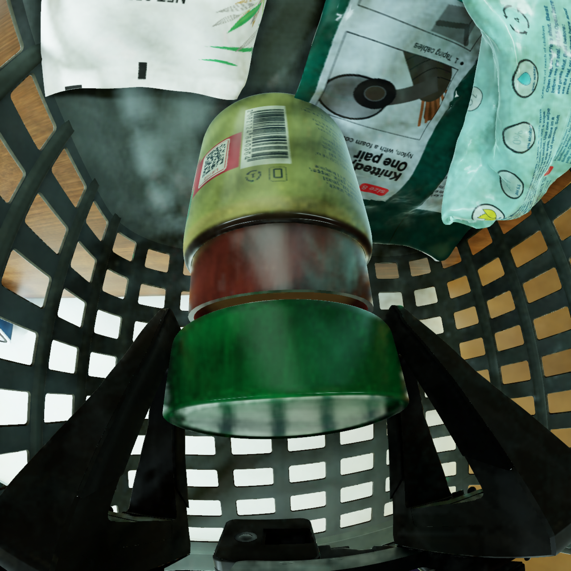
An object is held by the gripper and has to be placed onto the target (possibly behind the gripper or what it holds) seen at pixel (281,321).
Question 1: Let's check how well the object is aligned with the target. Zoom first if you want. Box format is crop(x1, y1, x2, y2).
crop(130, 200, 470, 540)
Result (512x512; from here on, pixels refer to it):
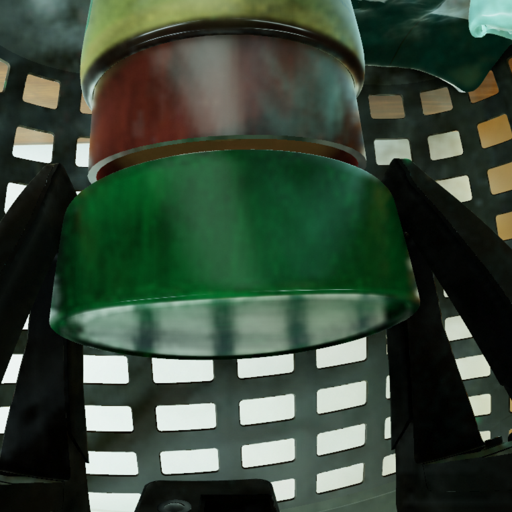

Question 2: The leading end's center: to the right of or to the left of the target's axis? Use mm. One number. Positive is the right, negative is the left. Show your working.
Leading end at [230, 242], target at [227, 182]
Gap along the axis ≈ 13.2 mm
Pushed straight on, it lands at [227, 179]
Its miss has a component of 0.2 px to the left
Scale that way ≈ 4.73 px/mm
Offset = 0.2 / 4.73 = 0.0 mm
Final answer: 0.0

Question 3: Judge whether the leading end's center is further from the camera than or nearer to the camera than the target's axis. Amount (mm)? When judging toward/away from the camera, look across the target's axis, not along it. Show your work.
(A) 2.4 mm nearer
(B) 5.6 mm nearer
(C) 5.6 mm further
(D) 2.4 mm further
Leading end at [230, 242], target at [227, 182]
Gap along the axis ≈ 13.2 mm
Pushed straight on, it lands at [227, 179]
Its miss has a component of 2.7 px nearer to the camera
Scale that way ≈ 1.12 px/mm
Offset = 2.7 / 1.12 = 2.4 mm
Final answer: A

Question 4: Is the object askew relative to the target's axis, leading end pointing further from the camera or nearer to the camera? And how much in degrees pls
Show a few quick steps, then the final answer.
If it were straight, the object would be seen about 85° from end-on
It's seen about 68° from end-on
Its rear end leans 85 - 68 = 17° nearer to the camera, so its leading end points further from the camera
Final answer: 17° further

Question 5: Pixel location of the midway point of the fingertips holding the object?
[229, 186]

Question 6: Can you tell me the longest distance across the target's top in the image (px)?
279

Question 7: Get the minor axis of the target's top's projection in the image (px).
72

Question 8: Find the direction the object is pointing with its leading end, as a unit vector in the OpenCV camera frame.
[-0.05, -0.79, 0.61]

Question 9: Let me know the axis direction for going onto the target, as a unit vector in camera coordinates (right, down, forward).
[-0.05, -0.93, 0.35]

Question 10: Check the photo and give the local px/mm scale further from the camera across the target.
1.1

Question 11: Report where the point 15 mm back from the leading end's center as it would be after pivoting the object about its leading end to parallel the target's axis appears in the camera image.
[234, 316]
